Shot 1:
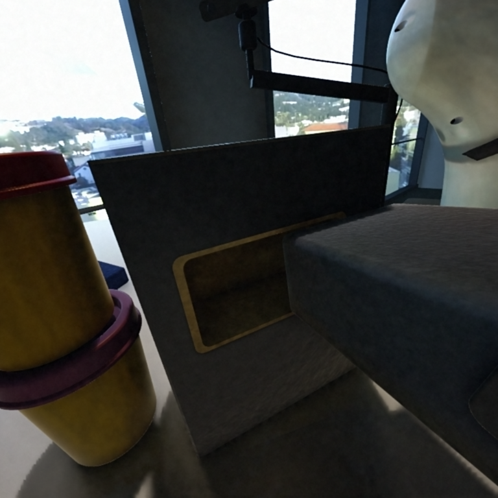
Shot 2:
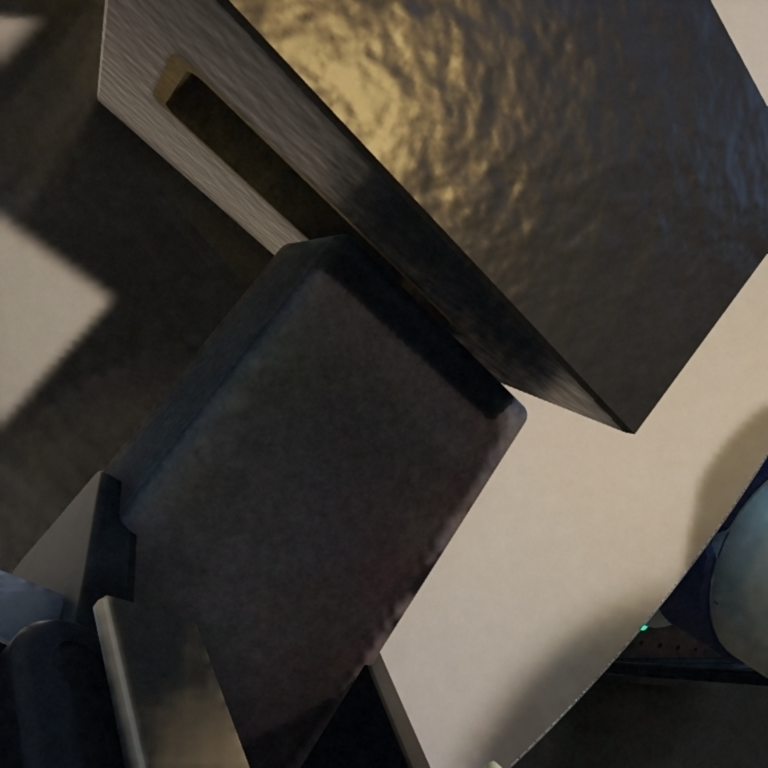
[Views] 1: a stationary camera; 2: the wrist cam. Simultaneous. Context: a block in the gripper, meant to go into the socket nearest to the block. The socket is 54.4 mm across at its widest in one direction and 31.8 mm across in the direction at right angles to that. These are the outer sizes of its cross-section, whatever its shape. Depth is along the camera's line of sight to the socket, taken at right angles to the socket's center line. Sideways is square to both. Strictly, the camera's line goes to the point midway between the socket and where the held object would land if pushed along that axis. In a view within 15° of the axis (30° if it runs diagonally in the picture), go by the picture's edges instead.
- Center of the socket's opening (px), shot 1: [274, 280]
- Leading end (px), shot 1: [343, 254]
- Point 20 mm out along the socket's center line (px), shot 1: [314, 315]
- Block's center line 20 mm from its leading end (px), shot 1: [396, 272]
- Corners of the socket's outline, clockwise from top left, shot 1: [180, 260], [340, 215], [336, 293], [203, 349]
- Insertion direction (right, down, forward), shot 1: [-0.42, -0.34, 0.84]
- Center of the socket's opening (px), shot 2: [307, 214]
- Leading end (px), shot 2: [411, 324]
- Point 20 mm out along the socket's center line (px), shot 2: [232, 306]
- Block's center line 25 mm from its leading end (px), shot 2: [332, 434]
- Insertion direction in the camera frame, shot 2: [0.61, -0.79, 0.08]
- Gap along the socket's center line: 2.1 mm
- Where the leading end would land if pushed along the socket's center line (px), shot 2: [417, 316]
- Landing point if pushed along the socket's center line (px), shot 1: [338, 252]

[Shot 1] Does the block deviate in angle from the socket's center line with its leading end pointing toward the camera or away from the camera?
Away

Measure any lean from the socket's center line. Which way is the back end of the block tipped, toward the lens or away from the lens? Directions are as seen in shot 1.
Toward the lens

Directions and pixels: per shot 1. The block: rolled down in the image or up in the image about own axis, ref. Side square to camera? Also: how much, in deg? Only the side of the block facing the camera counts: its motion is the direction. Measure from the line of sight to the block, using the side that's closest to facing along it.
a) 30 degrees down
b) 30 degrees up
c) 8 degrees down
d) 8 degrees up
a

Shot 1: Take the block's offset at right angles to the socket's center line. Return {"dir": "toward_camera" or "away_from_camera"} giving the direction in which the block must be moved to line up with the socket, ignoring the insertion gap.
{"dir": "toward_camera"}

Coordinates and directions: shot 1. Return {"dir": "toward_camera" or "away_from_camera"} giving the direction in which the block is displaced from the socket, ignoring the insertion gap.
{"dir": "away_from_camera"}

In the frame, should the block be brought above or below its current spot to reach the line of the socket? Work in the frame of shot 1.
Below

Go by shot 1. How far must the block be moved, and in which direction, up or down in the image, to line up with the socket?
19.9 mm down

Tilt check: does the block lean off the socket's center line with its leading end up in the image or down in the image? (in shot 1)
Down

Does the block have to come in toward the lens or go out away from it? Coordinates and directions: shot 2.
in

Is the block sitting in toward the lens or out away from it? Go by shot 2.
out

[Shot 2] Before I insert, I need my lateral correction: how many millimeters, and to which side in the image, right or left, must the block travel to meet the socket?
26.3 mm, left

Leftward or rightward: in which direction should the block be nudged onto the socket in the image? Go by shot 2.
Leftward
